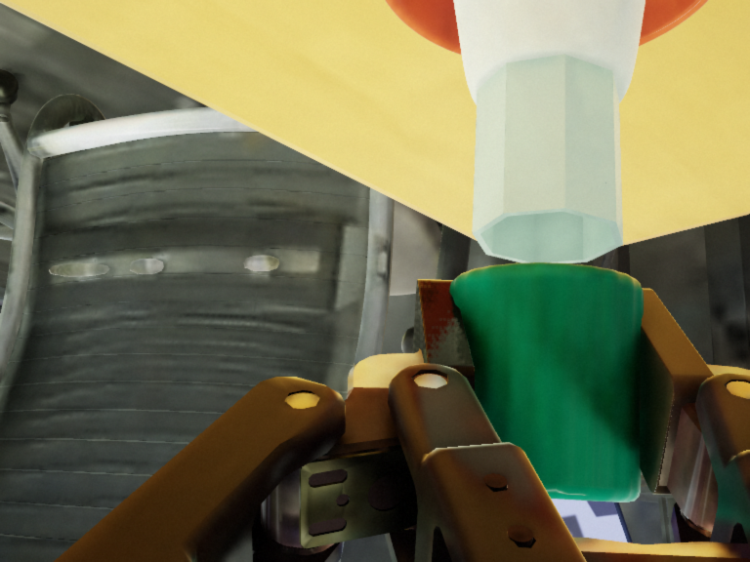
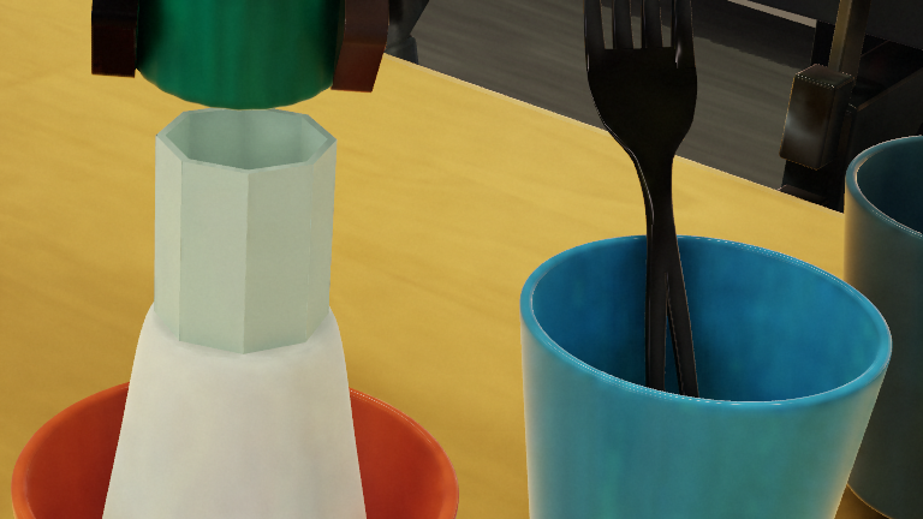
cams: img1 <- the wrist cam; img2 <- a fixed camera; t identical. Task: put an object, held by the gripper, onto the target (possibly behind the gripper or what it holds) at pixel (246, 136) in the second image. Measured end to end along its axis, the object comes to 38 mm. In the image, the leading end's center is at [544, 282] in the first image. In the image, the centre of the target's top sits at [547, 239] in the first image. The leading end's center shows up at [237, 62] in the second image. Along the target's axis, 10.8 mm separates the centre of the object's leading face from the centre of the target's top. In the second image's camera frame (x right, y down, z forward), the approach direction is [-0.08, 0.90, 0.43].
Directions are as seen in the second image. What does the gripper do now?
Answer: Swing the object's back end 8° farther from the camera, pivoting on its leading end. Shift the object 0.0018 m right and 0.0053 m closer to the camera. Then slide it straight on.
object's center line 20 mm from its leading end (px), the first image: [542, 391]
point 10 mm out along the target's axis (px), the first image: [547, 288]
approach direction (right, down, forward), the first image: [0.06, -0.94, 0.34]
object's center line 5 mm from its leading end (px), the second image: [239, 34]
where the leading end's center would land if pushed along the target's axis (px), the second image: [235, 123]
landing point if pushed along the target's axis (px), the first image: [544, 228]
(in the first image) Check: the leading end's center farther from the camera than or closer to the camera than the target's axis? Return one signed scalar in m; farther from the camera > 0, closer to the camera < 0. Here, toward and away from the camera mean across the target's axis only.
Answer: -0.0056
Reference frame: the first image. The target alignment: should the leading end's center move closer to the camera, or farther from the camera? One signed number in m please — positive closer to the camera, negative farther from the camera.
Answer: -0.0056
